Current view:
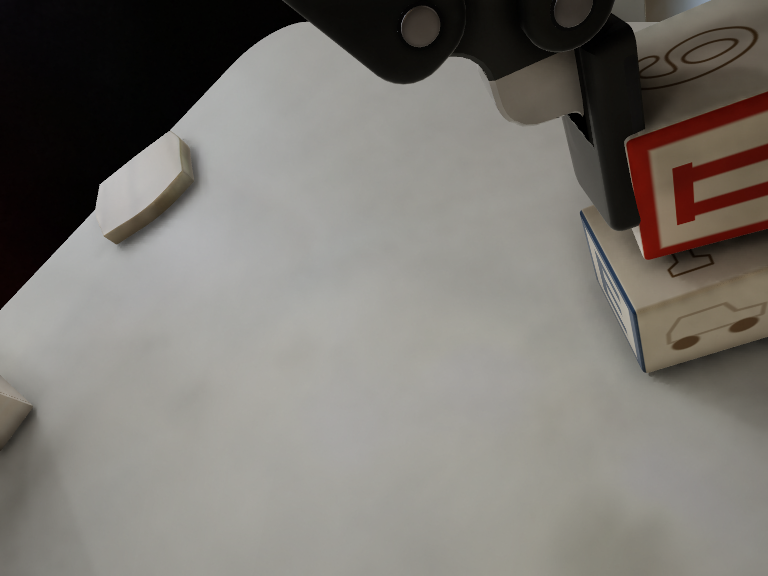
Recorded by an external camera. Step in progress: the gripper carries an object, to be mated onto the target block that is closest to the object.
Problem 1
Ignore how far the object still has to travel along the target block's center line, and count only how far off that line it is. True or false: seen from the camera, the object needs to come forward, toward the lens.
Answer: True

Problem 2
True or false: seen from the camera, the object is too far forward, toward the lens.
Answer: False

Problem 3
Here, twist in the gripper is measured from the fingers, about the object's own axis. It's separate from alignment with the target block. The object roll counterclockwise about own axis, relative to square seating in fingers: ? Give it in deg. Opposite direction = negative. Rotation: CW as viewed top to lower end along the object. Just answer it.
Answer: -7.8

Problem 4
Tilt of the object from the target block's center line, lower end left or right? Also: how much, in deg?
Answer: 2.0° right

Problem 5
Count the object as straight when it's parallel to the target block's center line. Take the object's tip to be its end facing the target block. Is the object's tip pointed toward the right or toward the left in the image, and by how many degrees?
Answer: Toward the right, 2.0°

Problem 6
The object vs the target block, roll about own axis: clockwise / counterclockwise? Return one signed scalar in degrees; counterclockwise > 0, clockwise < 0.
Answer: -7.4
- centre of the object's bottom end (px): (703, 187)
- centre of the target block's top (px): (678, 228)
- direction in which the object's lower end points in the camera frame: [0.45, 0.58, 0.67]
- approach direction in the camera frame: [0.45, 0.52, 0.73]
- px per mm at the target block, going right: 5.8
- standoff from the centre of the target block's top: 1.8 mm
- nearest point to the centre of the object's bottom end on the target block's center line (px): (678, 223)
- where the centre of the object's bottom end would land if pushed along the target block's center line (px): (703, 193)
